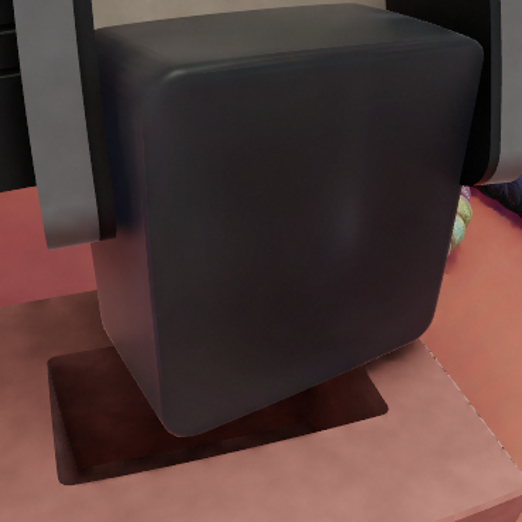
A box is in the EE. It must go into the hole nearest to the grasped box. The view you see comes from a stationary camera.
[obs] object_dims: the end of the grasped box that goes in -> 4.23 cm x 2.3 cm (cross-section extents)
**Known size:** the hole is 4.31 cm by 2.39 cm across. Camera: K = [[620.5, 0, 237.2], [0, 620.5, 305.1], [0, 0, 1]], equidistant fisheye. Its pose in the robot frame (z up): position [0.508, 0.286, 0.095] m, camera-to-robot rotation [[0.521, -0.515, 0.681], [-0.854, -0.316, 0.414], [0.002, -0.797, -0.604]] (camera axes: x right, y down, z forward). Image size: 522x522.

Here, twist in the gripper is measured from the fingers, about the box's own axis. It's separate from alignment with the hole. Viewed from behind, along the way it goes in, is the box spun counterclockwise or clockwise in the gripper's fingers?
counterclockwise
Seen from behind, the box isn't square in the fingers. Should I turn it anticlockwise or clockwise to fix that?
clockwise
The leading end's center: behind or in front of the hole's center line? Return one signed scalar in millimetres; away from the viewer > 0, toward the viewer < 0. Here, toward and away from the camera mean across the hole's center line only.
7.1
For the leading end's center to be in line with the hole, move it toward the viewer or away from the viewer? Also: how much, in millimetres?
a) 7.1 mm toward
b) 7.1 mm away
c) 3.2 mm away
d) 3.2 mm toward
a
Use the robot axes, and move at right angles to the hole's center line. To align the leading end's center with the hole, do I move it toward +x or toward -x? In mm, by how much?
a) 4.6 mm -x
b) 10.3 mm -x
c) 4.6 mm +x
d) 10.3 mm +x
b
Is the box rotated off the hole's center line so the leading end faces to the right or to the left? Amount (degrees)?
1.1° left
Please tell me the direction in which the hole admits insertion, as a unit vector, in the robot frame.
[0.00, 0.00, -1.00]
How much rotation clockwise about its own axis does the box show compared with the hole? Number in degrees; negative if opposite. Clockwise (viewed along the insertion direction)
-13.5
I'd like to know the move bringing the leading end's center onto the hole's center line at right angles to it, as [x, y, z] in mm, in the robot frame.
[-10.3, 3.5, 0.0]
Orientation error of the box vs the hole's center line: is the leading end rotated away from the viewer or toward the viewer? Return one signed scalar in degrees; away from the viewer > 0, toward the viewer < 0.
0.5
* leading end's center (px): x=271, y=339
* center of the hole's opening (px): x=209, y=386
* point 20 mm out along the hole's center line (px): x=205, y=261
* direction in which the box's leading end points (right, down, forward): [-0.02, 0.79, 0.61]
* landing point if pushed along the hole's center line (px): x=270, y=352
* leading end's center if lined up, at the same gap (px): x=209, y=373
